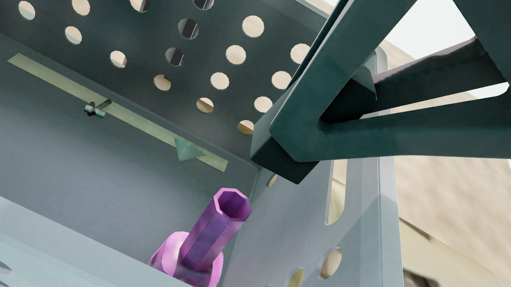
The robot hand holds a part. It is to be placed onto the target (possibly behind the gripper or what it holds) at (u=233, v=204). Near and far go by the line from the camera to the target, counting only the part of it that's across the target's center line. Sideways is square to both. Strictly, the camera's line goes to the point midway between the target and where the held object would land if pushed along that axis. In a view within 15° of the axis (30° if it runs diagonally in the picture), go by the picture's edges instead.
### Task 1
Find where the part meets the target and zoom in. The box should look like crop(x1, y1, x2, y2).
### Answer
crop(180, 100, 330, 250)
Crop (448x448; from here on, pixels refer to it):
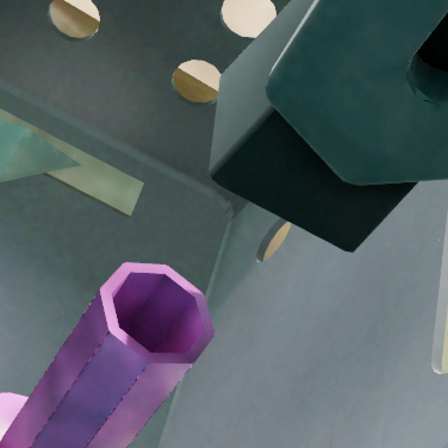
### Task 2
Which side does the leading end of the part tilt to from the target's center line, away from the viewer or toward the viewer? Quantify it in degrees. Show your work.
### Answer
If it were straight, the part would be seen about 52° from end-on
It's seen about 56° from end-on
Its tail end leans 56 - 52 = 4° away from the viewer, so its leading end points toward the viewer
Answer: toward, 4 deg
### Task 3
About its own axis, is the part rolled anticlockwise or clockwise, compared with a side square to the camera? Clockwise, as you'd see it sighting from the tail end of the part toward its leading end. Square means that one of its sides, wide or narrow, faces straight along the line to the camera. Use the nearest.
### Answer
anticlockwise
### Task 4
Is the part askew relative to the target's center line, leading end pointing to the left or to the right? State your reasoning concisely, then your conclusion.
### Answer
Leading end at (286, 159)
10 mm back along its center line: (337, 104)
If it were straight, that would be at (328, 102)
The difference has a component of 8.7 px to the right
At about 9.09 px/mm, that's 8.7 / 9.09 = 1.0 mm
Its tail end leans asin(1.0 / 10) = 6° that way, so its leading end points to the left
Answer: left
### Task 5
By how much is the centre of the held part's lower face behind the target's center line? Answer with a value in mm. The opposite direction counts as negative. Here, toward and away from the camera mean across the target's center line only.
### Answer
10.4
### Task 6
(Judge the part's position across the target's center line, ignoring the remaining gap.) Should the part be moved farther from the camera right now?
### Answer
No
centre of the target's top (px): (158, 311)
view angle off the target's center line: 43 deg
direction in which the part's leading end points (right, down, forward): [-0.54, 0.62, 0.57]
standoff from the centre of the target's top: 22.0 mm
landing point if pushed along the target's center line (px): (205, 270)
